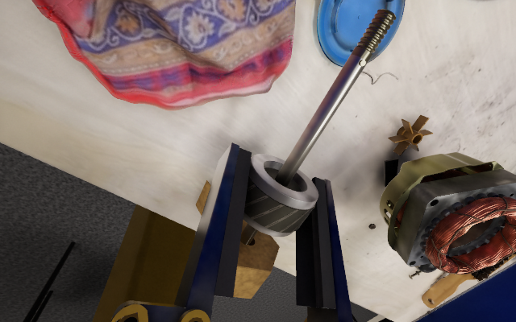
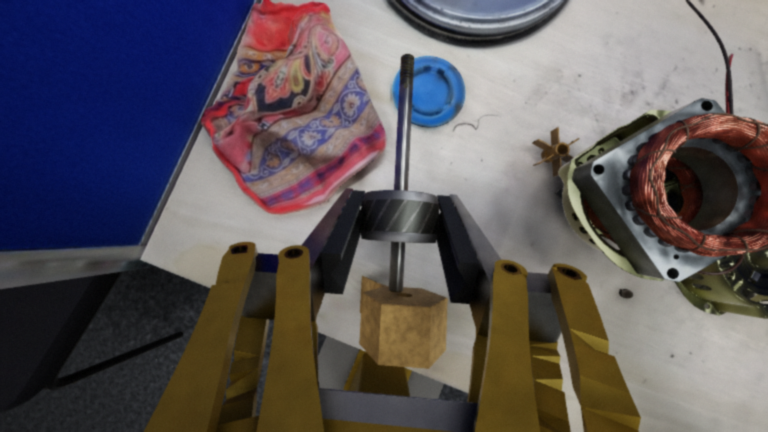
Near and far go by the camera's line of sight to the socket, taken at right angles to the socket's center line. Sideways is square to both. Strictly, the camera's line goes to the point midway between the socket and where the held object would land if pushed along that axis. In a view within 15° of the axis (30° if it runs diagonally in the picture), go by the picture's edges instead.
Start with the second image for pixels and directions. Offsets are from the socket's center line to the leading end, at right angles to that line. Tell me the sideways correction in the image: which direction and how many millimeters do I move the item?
Right, 5.2 mm
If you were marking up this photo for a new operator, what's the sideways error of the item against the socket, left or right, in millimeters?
Left, 5.2 mm
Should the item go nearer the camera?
No
